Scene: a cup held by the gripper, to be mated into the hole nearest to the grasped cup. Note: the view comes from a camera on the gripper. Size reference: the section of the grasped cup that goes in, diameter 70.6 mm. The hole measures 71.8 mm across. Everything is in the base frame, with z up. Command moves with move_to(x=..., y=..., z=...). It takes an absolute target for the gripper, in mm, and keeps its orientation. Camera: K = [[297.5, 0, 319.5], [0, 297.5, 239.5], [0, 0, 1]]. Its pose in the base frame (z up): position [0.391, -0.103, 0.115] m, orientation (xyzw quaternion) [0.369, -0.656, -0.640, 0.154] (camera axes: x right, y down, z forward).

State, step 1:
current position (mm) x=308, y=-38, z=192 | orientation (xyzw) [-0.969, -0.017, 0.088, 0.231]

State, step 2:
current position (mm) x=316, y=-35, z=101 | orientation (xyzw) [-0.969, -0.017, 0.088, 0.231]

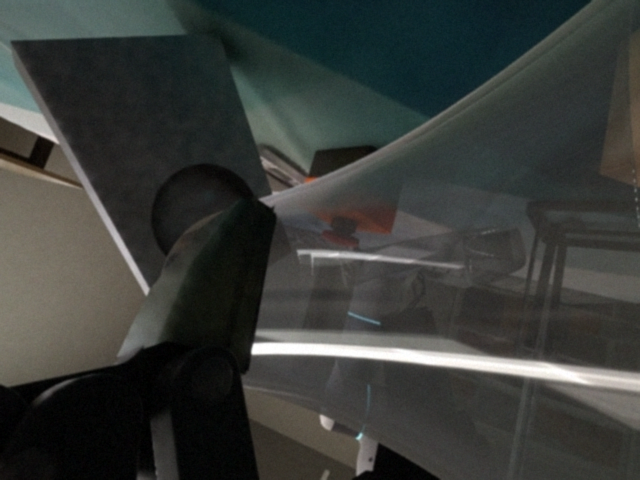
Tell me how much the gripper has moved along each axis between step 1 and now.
x=8, y=3, z=-91
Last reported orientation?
[-0.969, -0.017, 0.088, 0.231]
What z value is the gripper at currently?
101
